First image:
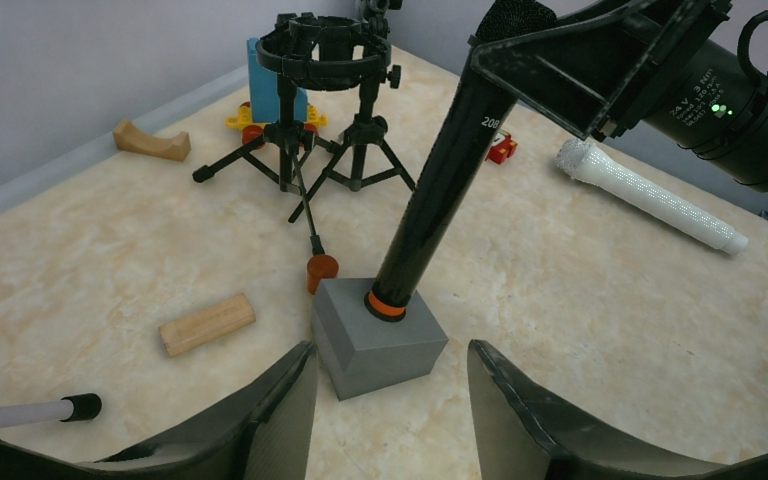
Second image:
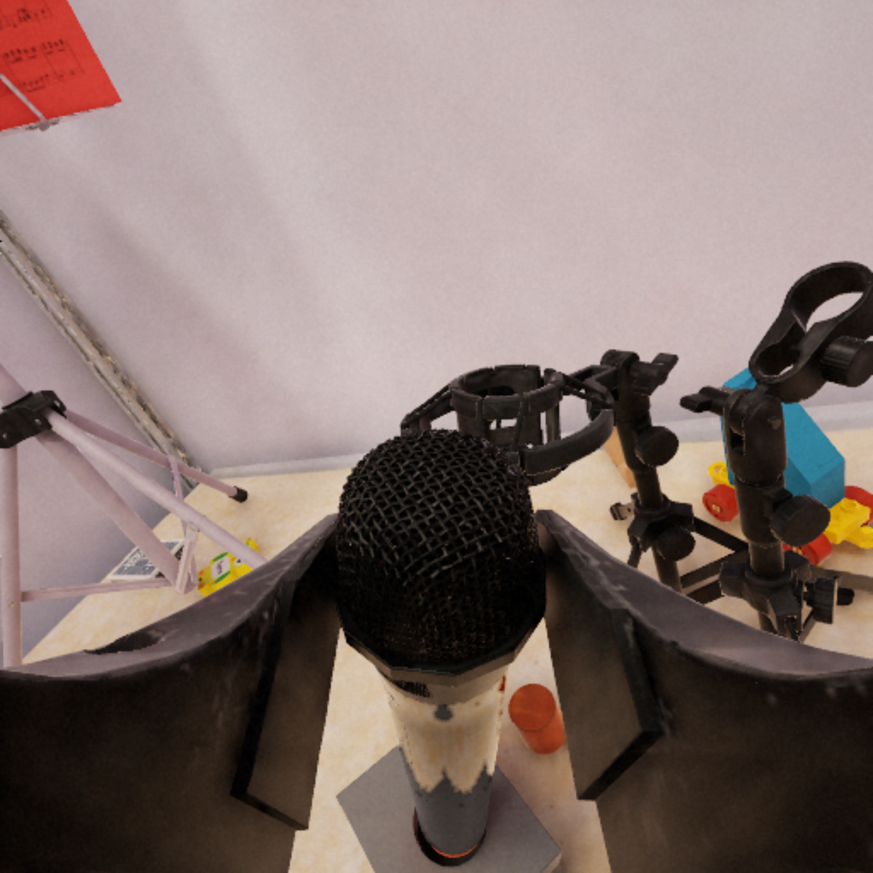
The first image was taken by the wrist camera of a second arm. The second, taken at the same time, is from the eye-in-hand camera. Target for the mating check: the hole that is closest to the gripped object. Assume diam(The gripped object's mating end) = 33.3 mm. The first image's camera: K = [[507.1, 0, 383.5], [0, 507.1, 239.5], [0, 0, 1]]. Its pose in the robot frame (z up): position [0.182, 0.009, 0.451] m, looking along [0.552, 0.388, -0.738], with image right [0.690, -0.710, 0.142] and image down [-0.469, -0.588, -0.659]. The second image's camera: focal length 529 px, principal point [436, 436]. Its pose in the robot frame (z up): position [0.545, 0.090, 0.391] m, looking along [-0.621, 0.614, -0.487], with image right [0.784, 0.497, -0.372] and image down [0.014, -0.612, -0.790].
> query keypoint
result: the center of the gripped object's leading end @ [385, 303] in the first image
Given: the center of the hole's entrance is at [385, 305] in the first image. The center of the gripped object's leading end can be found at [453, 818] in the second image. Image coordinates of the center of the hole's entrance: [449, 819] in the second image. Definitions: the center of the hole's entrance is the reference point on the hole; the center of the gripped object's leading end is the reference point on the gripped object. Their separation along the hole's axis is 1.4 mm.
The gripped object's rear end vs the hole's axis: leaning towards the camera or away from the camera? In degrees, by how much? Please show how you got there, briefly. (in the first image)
Leading end at [385, 303]
50 mm back along its center line: [408, 255]
If it were straight, that would be at [408, 257]
The difference has a component of 2.1 px away from the camera
At about 0.68 px/mm, that's 2.1 / 0.68 = 3.1 mm
Its rear end leans asin(3.1 / 50) = 4° that way, so its leading end points towards the camera
Final answer: Away, 4°
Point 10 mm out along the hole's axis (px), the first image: [389, 297]
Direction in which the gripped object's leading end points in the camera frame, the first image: [-0.36, 0.81, 0.47]
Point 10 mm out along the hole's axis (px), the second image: [448, 814]
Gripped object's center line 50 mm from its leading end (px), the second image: [451, 786]
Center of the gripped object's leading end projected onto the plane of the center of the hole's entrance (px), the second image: [453, 819]
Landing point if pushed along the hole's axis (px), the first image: [385, 304]
